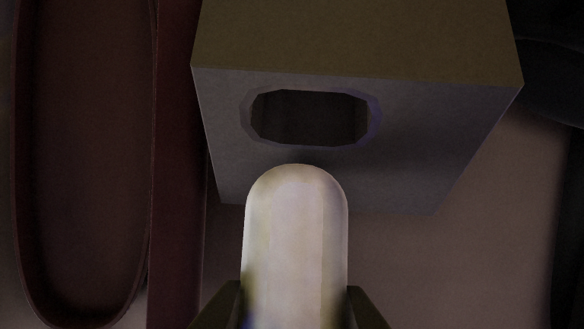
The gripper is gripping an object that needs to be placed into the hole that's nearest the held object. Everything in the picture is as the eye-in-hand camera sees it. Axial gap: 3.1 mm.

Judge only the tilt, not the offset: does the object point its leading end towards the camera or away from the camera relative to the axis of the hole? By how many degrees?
towards, 12.9°
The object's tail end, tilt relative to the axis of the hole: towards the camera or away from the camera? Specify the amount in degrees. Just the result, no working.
away, 12.9°
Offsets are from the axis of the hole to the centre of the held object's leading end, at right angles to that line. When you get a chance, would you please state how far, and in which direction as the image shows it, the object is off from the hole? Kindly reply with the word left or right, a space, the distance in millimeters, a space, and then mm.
left 2.0 mm
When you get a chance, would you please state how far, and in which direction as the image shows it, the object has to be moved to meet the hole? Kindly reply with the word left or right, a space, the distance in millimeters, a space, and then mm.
right 2.0 mm
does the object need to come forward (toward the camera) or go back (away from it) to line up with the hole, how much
forward, 14.7 mm
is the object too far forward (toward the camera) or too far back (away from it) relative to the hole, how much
too far back, 14.7 mm
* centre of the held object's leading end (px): (298, 167)
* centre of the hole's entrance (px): (309, 120)
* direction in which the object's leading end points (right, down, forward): [0.05, -0.96, 0.29]
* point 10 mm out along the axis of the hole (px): (308, 161)
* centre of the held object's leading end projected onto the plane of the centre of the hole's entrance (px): (299, 155)
